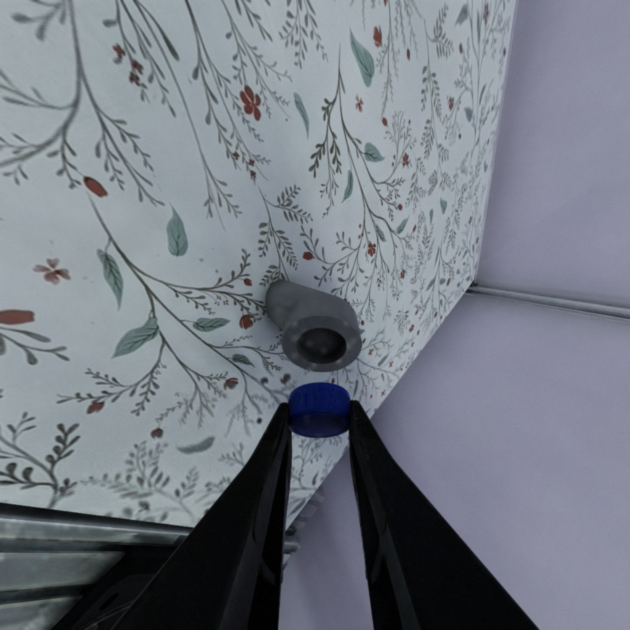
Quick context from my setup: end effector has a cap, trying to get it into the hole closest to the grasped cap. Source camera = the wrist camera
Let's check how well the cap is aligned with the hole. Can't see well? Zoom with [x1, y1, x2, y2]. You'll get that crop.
[250, 310, 410, 470]
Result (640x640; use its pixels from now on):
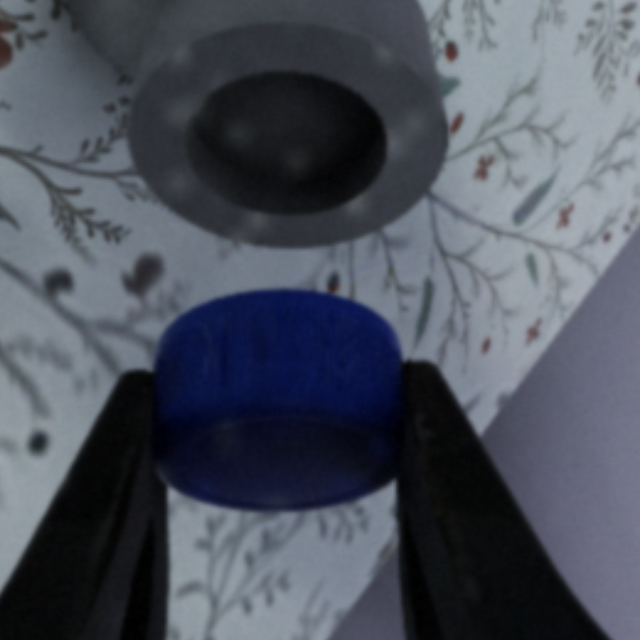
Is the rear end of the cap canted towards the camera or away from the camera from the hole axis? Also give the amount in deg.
2° away
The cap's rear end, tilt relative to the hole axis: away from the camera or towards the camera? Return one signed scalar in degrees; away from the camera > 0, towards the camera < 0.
2
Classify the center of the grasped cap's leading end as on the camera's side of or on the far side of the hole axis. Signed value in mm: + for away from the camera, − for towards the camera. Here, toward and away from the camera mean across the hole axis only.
0.6
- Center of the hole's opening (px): (285, 149)
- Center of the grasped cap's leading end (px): (277, 357)
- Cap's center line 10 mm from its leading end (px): (280, 442)
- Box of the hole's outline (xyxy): [184, 71, 387, 215]
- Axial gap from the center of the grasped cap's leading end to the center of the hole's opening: 34.9 mm
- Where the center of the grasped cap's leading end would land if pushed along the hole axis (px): (285, 151)
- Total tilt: 4°
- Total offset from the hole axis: 0.6 mm
